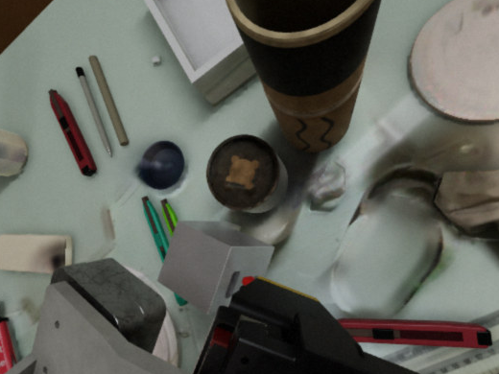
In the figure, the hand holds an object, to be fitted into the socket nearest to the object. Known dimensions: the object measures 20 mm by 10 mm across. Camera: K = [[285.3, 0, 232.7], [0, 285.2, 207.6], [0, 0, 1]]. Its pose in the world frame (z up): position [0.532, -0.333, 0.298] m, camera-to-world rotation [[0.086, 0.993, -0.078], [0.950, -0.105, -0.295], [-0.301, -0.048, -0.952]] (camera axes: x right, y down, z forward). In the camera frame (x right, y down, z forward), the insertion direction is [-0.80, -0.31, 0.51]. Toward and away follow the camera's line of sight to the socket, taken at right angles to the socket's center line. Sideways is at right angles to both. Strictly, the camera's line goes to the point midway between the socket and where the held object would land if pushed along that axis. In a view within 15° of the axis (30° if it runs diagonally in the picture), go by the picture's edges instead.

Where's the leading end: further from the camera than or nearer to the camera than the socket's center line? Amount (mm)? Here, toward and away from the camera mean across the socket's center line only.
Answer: 1.9 mm further
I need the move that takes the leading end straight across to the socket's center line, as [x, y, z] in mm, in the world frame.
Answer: [1.2, -1.2, 2.5]
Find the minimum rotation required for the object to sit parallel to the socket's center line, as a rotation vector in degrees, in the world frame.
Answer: [-12, 4, 8]
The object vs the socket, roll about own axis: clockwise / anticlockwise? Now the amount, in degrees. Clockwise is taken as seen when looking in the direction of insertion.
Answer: 6.4 degrees anticlockwise
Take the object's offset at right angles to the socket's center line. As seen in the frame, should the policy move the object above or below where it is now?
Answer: Below
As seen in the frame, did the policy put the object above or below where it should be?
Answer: Above
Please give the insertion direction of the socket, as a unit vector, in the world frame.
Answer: [-0.42, -0.88, -0.23]
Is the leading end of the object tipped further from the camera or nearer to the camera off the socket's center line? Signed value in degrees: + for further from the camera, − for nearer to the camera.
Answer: +9.6
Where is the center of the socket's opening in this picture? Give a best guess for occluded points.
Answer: (232, 284)
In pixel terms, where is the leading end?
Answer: (242, 286)
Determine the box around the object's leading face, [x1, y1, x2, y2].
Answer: [234, 275, 250, 298]
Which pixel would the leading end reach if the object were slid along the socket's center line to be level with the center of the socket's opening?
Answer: (234, 282)
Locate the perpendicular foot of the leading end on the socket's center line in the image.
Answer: (239, 289)
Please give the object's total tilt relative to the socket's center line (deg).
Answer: 14.8
